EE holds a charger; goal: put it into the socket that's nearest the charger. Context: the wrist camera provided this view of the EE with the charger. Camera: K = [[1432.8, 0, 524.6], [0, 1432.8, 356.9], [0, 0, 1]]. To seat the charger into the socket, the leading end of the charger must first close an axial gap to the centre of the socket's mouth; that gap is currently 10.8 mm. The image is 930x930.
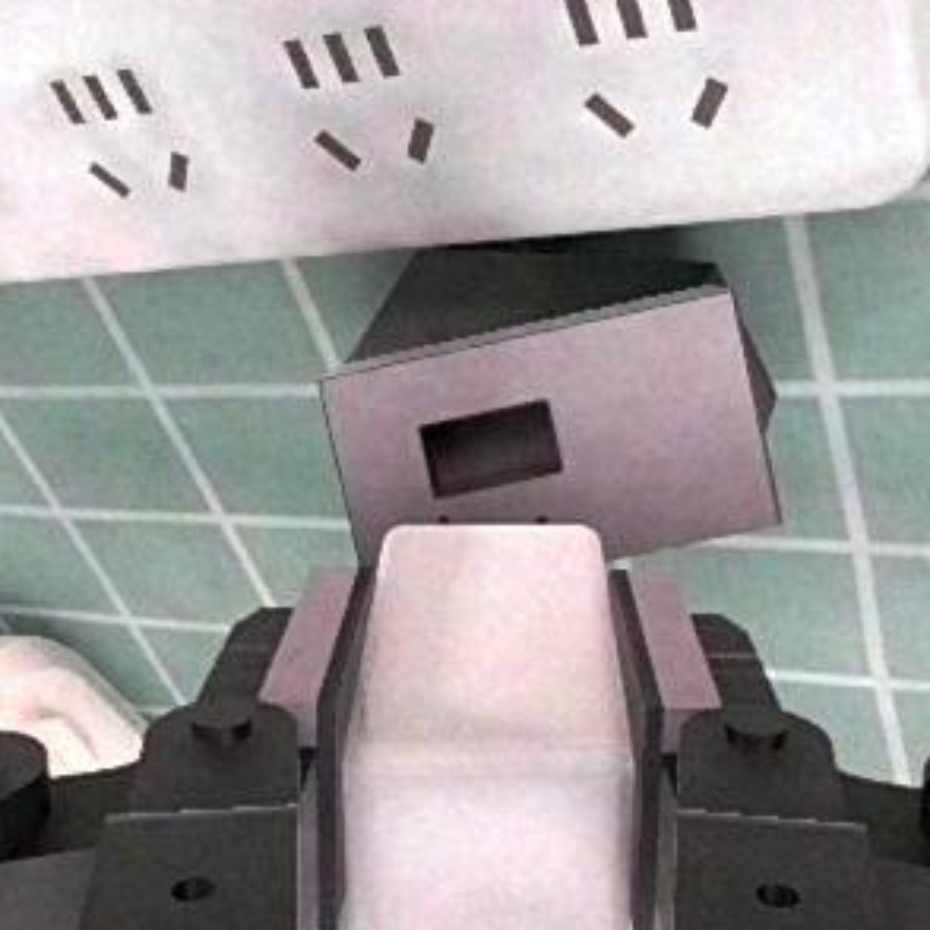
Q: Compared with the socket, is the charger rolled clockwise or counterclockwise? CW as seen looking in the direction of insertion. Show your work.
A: Across its leading end, its midline runs from x=438, y=537 to x=547, y=537
Matched to the socket, that would run from x=439, y=548 to x=546, y=526
So it's rolled about 13° clockwise
Answer: clockwise
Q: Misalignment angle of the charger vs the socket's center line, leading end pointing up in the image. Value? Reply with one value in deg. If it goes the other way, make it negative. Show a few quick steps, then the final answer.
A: Leading end at x=492, y=537
50 mm back along its center line: x=489, y=750
If it were straight, that would be at x=480, y=638
The difference has a component of 116.3 px down in the image
At about 10.2 px/mm, that's 116.3 / 10.2 = 11.4 mm
Its rear end leans asin(11.4 / 50) = 13° that way, so its leading end points up in the image
Answer: 13
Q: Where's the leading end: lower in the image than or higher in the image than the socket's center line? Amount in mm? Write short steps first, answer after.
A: Leading end at x=492, y=537, socket at x=490, y=449
Gap along the axis ≈ 10.8 mm
Pushed straight in, it lands at x=494, y=522
Its miss has a component of 72.9 px down in the image
Scale that way ≈ 7.2 px/mm
Offset = 72.9 / 7.2 = 10.1 mm
Answer: lower, 10.1 mm
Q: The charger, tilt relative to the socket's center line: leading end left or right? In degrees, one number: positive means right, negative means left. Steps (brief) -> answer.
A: Leading end at x=492, y=537
50 mm back along its center line: x=489, y=750
If it were straight, that would be at x=480, y=638
The difference has a component of 8.9 px right
At about 10.38 px/mm, that's 8.9 / 10.38 = 0.9 mm
Its rear end leans asin(0.9 / 50) = 1° that way, so its leading end points left
Answer: -1
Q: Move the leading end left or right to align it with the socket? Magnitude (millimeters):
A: left, 0.5 mm
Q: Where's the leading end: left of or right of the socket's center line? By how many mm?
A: right, 0.5 mm
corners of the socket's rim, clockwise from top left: x=417, y=426, x=548, y=397, x=564, y=472, x=433, y=500
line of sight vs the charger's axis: 24 deg
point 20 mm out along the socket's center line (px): x=486, y=470
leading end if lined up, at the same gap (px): x=488, y=460
